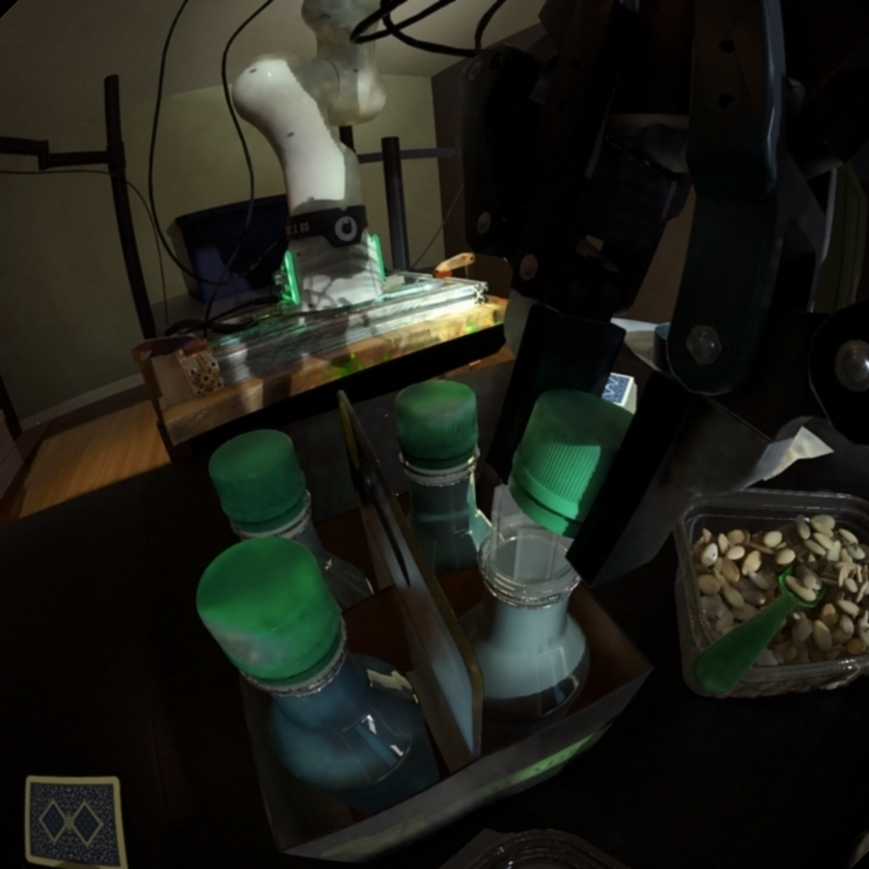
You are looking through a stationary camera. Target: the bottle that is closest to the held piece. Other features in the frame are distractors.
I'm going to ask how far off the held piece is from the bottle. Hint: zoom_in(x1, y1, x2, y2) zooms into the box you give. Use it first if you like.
zoom_in(380, 380, 670, 670)
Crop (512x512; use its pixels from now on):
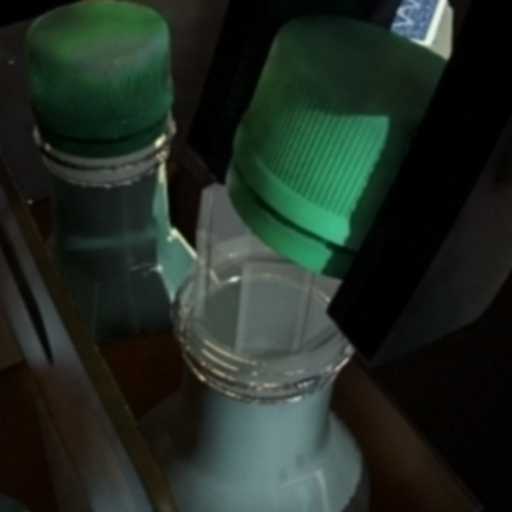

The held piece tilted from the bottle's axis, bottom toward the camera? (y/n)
yes

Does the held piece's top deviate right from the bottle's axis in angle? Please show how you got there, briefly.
Bottom at (327,209)
10 mm back along its center line: (361,137)
If it were straight, that would be at (337,137)
The difference has a component of 23.6 px right
At about 9.15 px/mm, that's 23.6 / 9.15 = 2.6 mm
Its top leans asin(2.6 / 10) = 15° that way, so its bottom points left
=> yes

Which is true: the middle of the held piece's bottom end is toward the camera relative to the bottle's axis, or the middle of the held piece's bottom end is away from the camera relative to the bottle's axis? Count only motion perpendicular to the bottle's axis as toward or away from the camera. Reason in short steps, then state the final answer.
Bottom at (327,209), bottle at (279,214)
Gap along the axis ≈ 3.5 mm
Pushed straight on, it lands at (323,232)
Its miss has a component of 11.7 px toward the camera
Scale that way ≈ 5.51 px/mm
Offset = 11.7 / 5.51 = 2.1 mm
=> toward
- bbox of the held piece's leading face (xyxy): [225, 147, 423, 284]
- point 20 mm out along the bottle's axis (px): (292,69)
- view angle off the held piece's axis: 59°
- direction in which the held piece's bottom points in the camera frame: [-0.21, 0.85, 0.48]
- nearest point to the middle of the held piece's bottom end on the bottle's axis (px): (281,192)
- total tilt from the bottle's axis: 16°
